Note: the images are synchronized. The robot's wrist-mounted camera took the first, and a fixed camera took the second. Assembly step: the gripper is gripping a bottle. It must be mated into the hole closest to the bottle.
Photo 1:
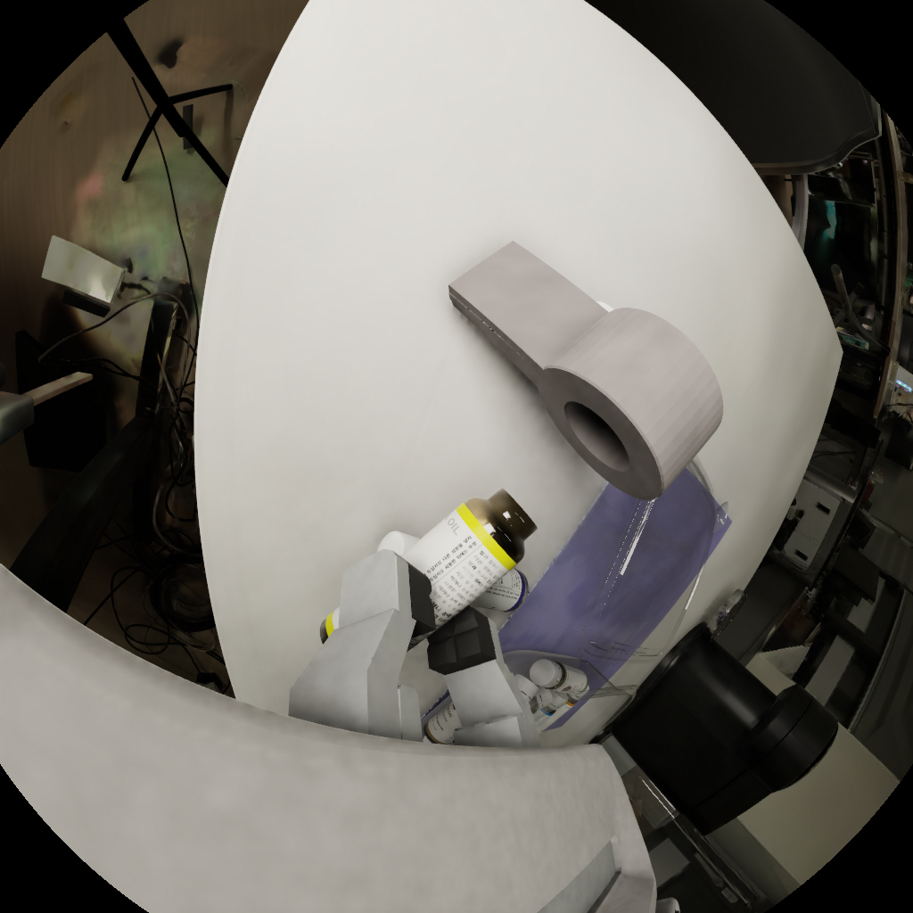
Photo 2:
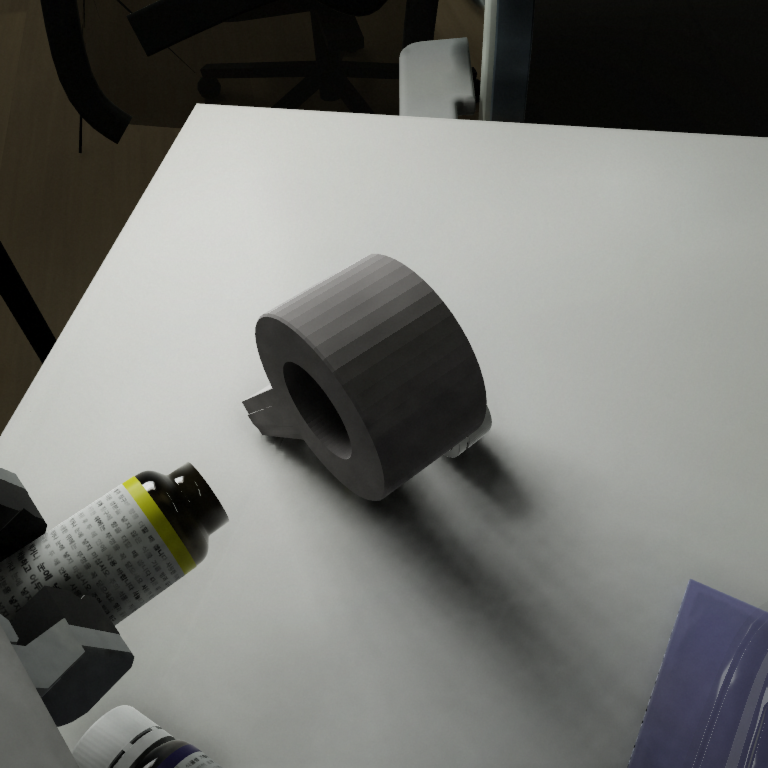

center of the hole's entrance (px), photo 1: (595, 437)
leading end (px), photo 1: (519, 508)
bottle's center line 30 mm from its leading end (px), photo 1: (440, 575)
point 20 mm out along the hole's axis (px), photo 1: (547, 482)
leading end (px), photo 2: (208, 491)
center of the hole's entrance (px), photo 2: (316, 411)
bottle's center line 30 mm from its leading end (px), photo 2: (84, 576)
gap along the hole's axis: 30.8 mm
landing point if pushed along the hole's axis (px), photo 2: (320, 417)
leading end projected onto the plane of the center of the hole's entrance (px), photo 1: (594, 438)
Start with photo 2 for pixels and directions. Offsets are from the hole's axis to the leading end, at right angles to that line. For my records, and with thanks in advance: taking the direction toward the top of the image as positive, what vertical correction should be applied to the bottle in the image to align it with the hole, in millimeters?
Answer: +1.9 mm
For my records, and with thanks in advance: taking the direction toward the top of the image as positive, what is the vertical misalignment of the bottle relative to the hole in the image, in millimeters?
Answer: -1.9 mm
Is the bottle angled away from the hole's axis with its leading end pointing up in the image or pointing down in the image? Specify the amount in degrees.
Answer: up, 1°
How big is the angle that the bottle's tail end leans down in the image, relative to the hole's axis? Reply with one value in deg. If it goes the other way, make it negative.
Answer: +1
